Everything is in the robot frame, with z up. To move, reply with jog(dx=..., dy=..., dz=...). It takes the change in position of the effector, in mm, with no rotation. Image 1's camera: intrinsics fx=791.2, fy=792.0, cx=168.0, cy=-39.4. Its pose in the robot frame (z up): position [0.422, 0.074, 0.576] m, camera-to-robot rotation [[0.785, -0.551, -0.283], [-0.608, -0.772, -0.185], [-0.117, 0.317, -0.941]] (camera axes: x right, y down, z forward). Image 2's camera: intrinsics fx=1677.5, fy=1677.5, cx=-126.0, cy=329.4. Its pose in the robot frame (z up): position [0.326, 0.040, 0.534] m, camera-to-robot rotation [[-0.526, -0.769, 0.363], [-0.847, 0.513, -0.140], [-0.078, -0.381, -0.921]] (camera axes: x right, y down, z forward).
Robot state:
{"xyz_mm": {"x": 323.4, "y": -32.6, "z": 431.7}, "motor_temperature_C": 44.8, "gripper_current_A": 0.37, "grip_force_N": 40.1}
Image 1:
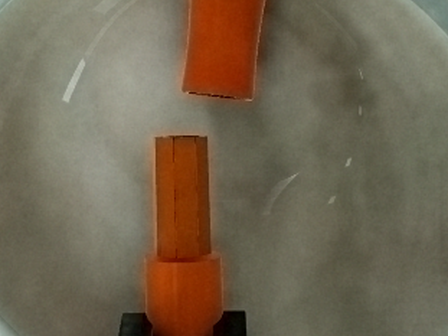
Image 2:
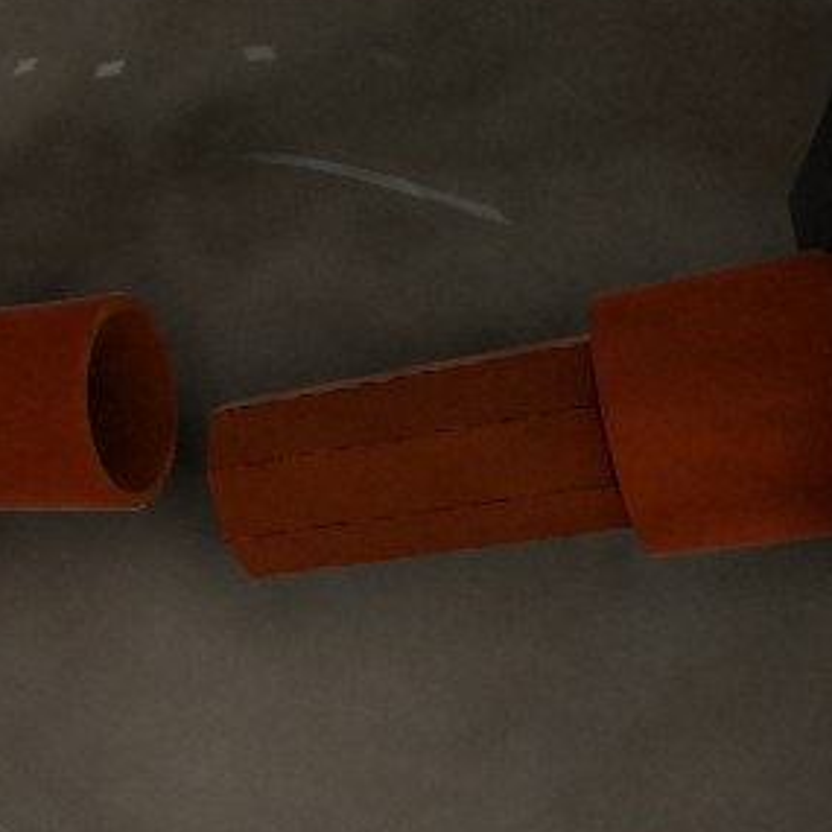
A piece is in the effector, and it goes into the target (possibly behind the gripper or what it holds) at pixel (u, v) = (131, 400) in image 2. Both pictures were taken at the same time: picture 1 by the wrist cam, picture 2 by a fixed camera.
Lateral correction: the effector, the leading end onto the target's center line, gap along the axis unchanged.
jog(dx=5.7, dy=-5.5, dz=-0.5)
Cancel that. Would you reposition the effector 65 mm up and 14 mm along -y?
jog(dx=0.0, dy=-14.0, dz=65.0)
